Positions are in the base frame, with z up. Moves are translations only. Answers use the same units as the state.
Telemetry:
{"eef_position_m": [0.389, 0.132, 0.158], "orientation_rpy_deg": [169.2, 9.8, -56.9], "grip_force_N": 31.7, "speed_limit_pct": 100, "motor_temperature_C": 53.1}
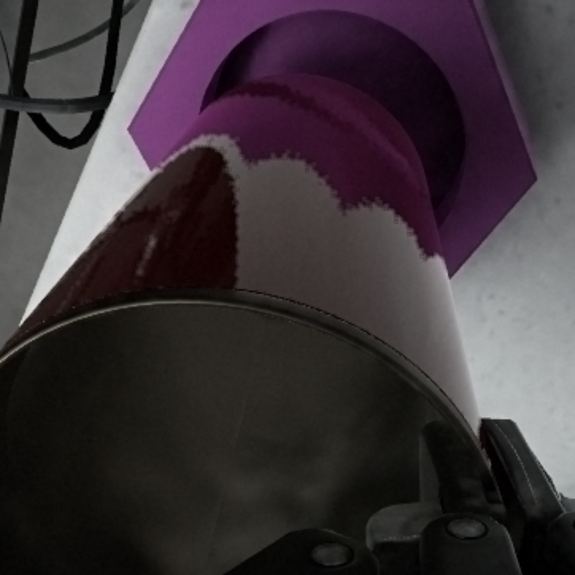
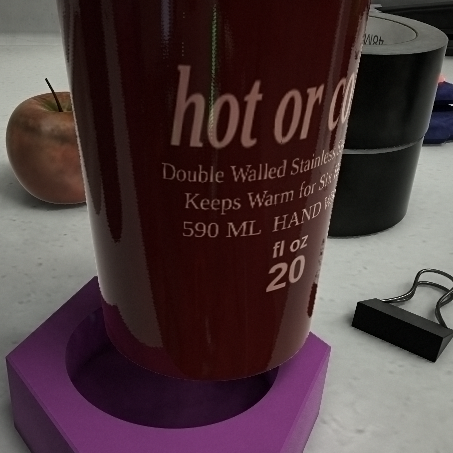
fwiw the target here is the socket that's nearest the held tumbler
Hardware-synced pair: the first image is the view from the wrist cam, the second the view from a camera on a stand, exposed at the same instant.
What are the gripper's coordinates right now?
[0.389, 0.132, 0.158]

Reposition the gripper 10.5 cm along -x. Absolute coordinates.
[0.284, 0.132, 0.158]

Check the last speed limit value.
100%
